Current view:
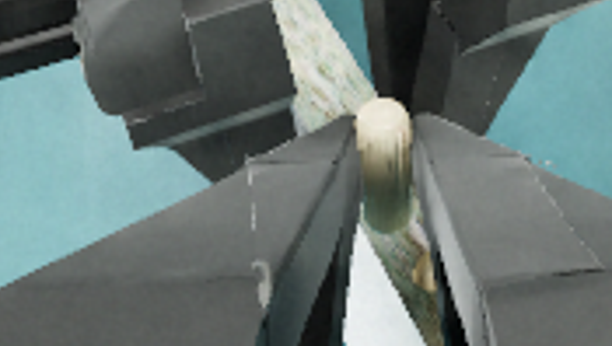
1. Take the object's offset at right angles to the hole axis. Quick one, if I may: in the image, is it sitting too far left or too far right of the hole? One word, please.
left
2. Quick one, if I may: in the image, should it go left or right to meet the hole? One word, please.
right
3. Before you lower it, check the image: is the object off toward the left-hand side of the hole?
Yes
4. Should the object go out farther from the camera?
No
